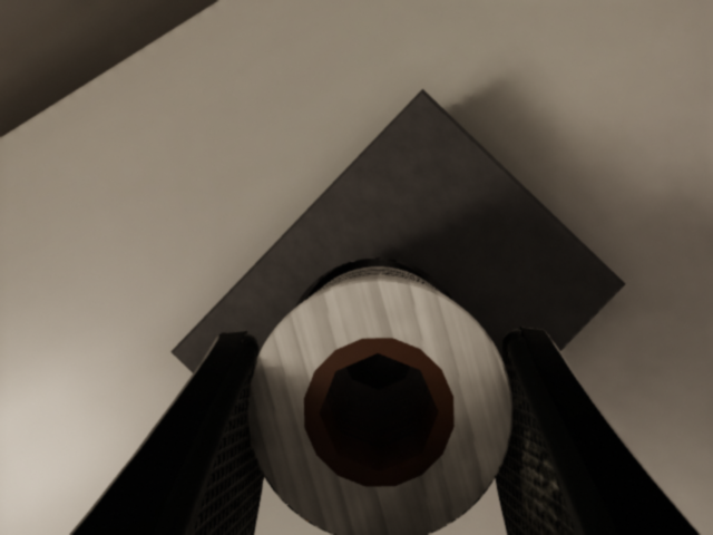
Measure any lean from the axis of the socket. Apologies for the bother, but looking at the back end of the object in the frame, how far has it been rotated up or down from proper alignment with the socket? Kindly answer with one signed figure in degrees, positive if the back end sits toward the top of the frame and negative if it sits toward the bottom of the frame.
-2°
